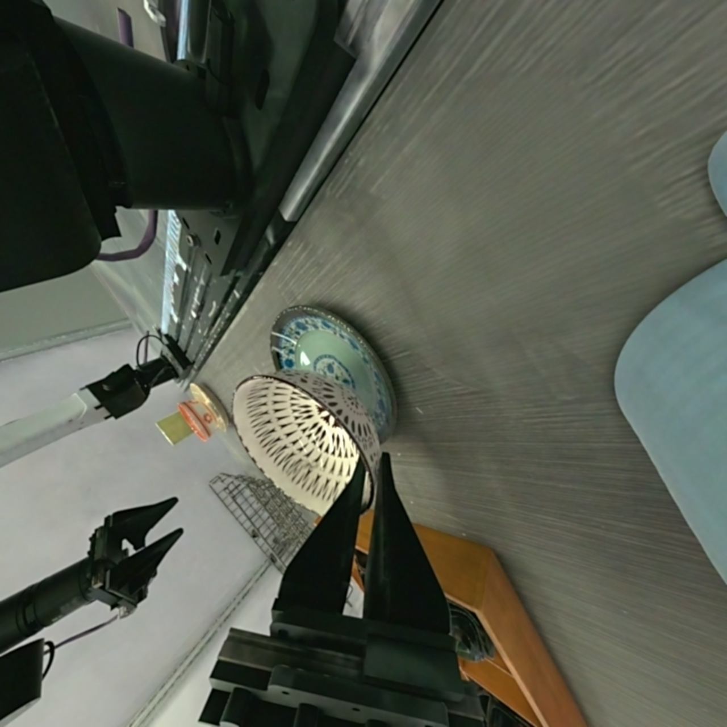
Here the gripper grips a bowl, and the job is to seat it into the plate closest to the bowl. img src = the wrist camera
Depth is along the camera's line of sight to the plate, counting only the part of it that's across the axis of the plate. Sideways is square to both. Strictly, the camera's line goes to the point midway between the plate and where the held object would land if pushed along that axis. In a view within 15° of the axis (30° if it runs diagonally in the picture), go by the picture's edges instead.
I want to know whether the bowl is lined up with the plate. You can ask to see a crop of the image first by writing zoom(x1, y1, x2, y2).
zoom(210, 220, 580, 590)
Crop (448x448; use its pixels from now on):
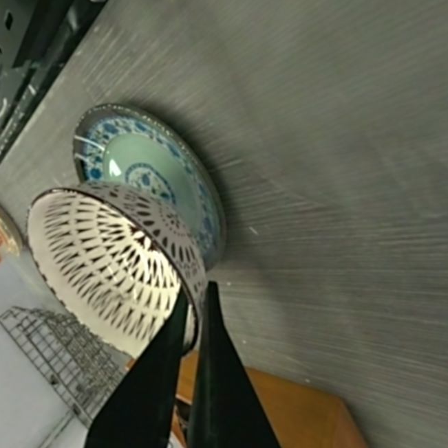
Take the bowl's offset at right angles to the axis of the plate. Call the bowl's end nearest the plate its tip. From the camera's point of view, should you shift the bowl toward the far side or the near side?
The far side
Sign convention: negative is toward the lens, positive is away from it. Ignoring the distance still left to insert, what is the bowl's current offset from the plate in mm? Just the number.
-18
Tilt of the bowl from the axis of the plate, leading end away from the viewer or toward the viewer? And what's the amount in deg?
away, 10 deg
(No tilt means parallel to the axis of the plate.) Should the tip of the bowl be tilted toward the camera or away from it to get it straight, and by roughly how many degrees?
Toward the camera, 10°
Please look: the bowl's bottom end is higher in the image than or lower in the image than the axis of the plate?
lower
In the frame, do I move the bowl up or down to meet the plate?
up
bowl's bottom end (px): x=159, y=223
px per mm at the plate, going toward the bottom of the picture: 1.3
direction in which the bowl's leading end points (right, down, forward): [0.45, -0.40, 0.80]
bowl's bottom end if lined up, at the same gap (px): x=129, y=206
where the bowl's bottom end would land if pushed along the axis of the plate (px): x=166, y=217
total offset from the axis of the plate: 30 mm
